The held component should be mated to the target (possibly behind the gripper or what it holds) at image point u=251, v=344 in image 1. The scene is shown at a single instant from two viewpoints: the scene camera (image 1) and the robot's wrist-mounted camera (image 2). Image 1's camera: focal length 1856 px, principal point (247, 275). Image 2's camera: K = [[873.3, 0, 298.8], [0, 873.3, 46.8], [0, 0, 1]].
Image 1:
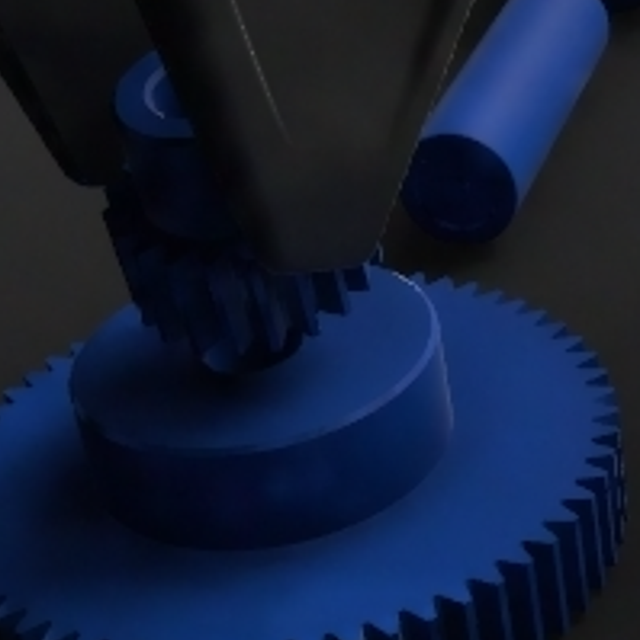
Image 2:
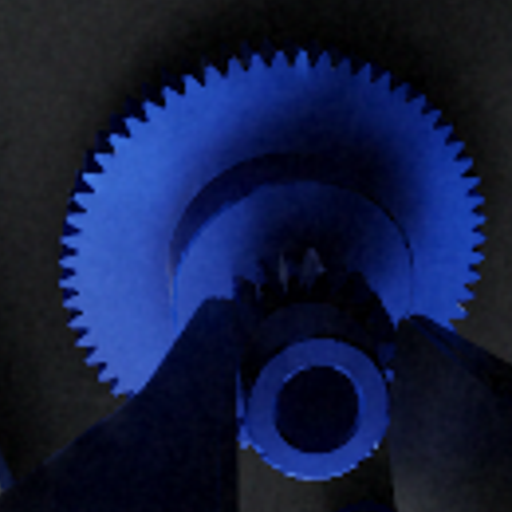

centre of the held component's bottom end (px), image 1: (256, 267)
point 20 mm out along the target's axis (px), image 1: (208, 143)
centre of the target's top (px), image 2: (297, 295)
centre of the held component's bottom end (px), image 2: (298, 335)
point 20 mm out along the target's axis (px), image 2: (331, 385)
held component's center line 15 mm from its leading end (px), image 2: (312, 386)
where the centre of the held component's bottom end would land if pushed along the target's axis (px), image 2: (287, 305)
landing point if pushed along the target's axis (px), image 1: (271, 339)

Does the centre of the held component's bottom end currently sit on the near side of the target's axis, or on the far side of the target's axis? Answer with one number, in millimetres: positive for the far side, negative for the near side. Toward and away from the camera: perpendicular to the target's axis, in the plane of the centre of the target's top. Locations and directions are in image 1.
0.2

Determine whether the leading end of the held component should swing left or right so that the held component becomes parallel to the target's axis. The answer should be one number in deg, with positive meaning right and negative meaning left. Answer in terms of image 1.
-4

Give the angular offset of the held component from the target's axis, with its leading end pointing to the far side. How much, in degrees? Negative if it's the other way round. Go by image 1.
12

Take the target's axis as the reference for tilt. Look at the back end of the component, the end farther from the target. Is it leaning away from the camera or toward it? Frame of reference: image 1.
Toward it
